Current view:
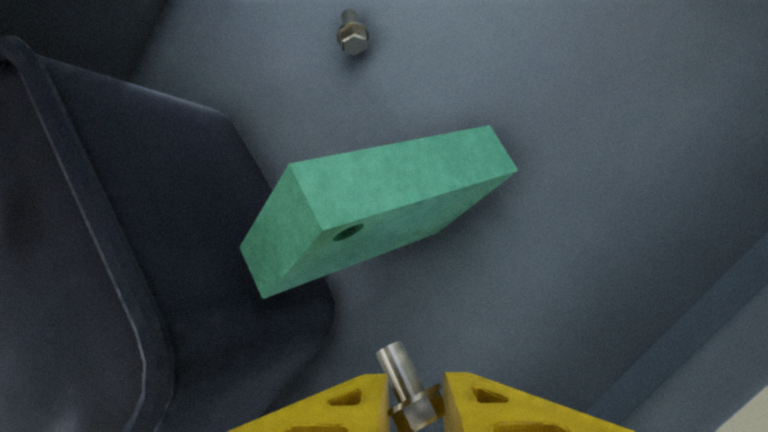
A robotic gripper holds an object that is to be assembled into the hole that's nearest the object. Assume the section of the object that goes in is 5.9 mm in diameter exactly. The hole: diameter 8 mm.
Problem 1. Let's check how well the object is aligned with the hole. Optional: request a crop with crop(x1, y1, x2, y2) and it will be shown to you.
crop(200, 82, 550, 432)
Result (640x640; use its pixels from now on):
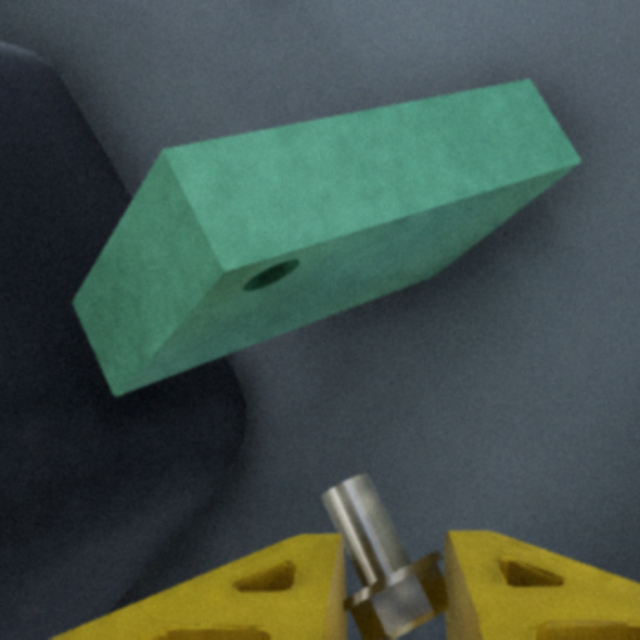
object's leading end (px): (344, 485)
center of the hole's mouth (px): (271, 275)
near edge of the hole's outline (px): (268, 268)
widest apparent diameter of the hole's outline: 63 px
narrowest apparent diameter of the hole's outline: 15 px
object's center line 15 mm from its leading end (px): (405, 612)
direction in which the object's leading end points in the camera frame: [-0.44, -0.82, 0.36]
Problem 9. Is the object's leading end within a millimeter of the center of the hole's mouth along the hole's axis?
no
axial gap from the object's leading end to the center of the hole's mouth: 27 mm
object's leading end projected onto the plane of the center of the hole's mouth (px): (243, 283)
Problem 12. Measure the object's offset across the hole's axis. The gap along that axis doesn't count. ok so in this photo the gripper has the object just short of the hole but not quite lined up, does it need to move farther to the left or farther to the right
farther to the right
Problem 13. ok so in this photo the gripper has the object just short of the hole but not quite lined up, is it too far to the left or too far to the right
too far to the left
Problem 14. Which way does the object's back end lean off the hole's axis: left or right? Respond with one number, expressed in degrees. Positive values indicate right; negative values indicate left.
-0.8
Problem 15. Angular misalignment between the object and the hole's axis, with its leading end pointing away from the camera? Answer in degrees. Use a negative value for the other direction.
7.7
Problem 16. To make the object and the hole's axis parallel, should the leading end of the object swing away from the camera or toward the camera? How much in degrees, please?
toward, 7.7°
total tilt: 7.8°
